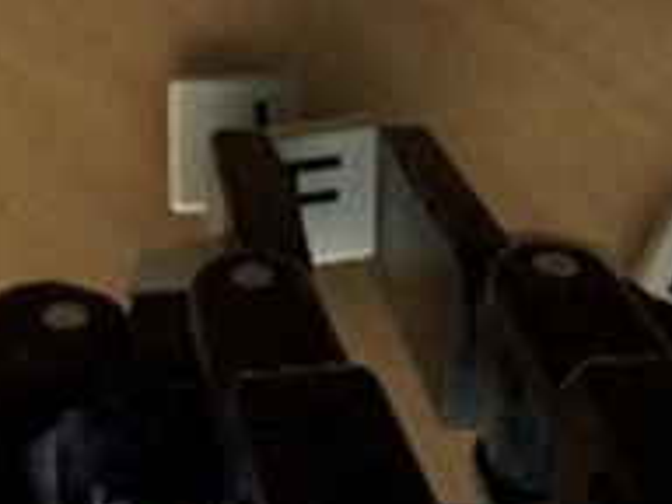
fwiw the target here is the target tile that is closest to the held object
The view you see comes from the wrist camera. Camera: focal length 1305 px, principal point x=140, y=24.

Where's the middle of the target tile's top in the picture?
x=239, y=141

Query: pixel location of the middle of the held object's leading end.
x=310, y=187

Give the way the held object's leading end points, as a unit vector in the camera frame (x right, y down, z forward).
[-0.06, -0.23, 0.97]

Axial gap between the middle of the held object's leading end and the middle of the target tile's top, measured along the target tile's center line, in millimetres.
7 mm

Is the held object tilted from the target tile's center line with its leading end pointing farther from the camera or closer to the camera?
farther

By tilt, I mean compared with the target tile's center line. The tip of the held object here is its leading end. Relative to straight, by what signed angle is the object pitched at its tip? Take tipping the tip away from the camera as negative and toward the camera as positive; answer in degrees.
-9°

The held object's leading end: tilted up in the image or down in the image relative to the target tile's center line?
up

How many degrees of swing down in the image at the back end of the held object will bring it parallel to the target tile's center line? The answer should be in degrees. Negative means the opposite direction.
-20

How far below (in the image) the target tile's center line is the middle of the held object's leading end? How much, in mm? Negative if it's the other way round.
7

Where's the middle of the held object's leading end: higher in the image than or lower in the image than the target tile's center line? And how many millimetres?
lower, 7 mm

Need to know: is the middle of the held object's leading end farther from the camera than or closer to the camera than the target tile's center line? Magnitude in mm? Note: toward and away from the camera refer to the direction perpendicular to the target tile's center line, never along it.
farther, 7 mm

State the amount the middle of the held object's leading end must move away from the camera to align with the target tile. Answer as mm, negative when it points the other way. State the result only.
-7

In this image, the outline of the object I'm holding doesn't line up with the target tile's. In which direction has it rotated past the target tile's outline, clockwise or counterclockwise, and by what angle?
Counterclockwise, 9°.

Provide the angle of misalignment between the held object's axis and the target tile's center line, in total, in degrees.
22 degrees

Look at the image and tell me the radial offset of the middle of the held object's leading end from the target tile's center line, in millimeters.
10 mm
